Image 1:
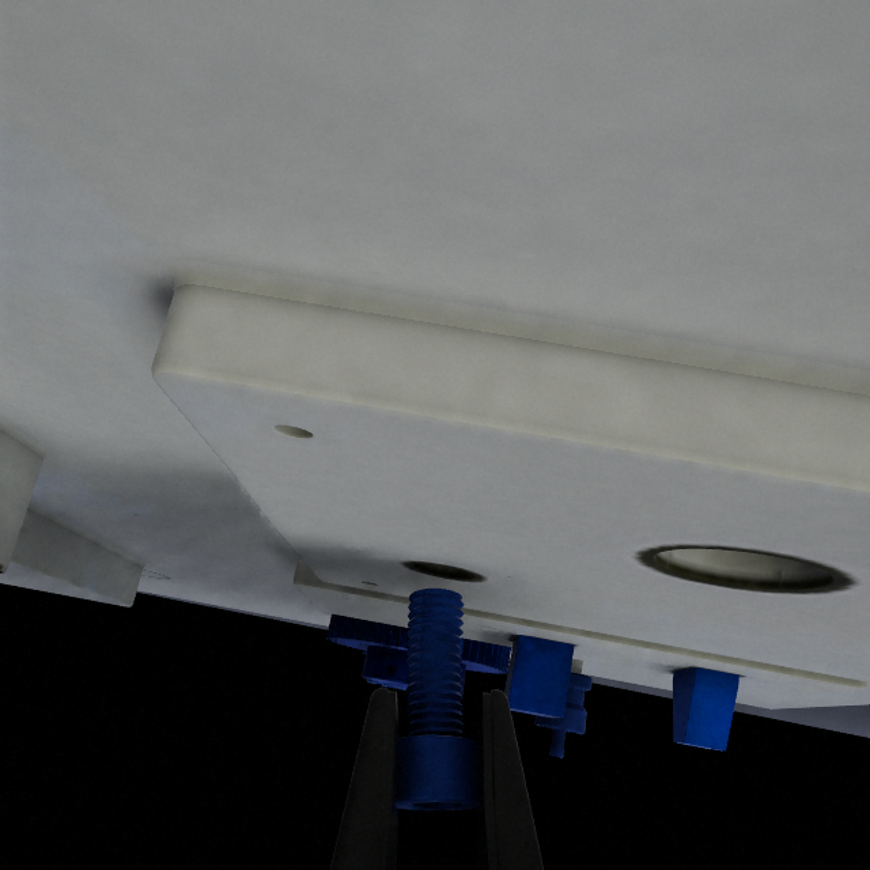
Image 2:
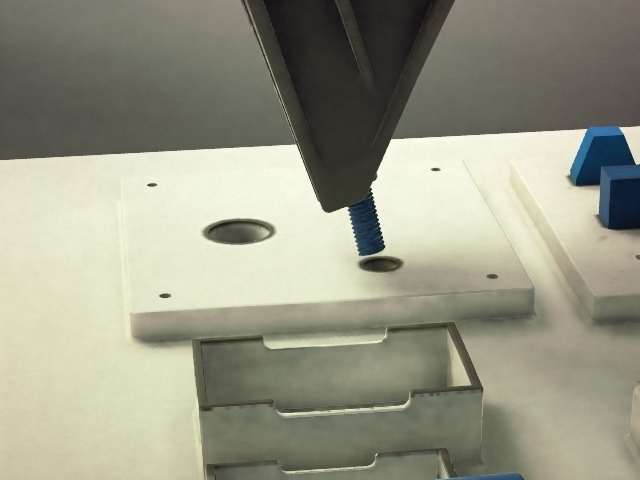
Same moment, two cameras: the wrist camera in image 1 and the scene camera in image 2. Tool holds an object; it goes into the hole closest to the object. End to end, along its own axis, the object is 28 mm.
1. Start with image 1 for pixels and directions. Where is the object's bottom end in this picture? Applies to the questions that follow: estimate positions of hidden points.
(436, 596)
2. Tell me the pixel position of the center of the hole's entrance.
(444, 571)
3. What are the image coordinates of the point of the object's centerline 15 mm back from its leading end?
(436, 703)
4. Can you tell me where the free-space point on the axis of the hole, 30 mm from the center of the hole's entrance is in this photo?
(405, 786)
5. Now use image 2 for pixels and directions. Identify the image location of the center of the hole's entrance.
(380, 264)
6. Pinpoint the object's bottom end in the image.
(372, 251)
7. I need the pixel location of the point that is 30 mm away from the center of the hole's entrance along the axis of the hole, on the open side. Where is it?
(379, 163)
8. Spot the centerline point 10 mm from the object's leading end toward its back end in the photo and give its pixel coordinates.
(364, 217)
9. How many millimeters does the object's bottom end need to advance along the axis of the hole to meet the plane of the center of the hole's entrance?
4.1 mm
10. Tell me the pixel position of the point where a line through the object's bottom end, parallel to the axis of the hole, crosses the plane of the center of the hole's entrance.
(372, 265)
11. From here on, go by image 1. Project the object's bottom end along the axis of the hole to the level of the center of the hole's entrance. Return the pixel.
(441, 568)
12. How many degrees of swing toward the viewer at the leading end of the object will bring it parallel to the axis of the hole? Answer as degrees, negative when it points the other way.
+11
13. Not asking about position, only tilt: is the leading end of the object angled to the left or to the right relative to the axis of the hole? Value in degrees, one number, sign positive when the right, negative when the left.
-10
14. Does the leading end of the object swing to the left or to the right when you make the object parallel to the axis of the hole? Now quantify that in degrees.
10° right
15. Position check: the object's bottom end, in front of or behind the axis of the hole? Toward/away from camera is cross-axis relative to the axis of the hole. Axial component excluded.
In front
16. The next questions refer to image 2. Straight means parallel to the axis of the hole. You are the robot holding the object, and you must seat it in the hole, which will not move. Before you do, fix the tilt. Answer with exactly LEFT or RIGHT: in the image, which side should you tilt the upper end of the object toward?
RIGHT
